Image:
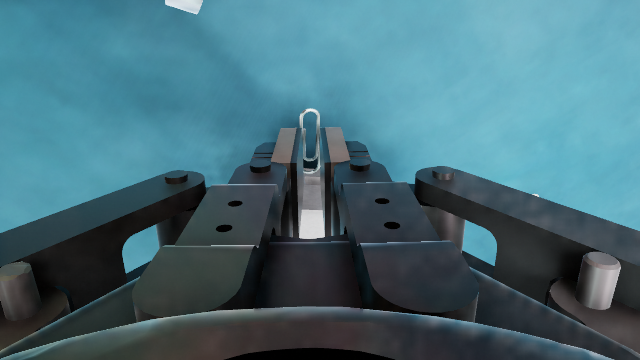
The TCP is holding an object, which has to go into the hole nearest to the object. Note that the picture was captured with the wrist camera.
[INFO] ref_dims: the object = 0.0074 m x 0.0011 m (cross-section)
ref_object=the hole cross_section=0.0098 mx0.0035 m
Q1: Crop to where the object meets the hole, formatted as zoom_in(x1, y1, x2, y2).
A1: zoom_in(260, 100, 370, 210)
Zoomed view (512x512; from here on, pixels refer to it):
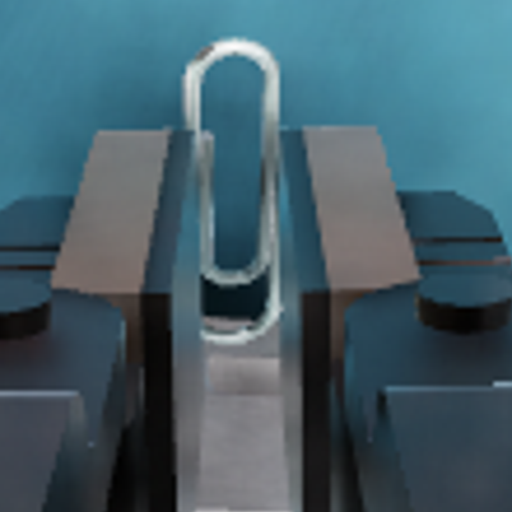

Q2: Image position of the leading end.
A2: [231, 341]

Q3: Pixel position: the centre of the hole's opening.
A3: [269, 376]

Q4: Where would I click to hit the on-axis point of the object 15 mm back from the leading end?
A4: [236, 189]

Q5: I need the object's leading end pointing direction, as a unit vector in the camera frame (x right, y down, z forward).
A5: [-0.04, 0.71, 0.71]

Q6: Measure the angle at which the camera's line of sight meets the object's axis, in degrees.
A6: 45.7

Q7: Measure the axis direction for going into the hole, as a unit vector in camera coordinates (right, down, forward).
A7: [-0.24, 0.59, 0.77]

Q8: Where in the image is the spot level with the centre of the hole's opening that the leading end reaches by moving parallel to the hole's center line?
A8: [222, 365]

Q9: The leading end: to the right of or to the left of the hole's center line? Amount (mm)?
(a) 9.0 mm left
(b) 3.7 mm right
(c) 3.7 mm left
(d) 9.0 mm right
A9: c

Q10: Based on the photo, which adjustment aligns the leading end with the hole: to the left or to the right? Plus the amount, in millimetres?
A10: 3.7 mm right

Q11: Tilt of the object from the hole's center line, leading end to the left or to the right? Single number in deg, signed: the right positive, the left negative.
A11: 13.2

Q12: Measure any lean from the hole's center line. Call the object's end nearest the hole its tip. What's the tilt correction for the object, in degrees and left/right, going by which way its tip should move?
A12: 13.2° left

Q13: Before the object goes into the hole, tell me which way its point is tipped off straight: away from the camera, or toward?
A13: Toward

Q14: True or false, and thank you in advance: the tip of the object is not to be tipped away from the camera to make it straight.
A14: False
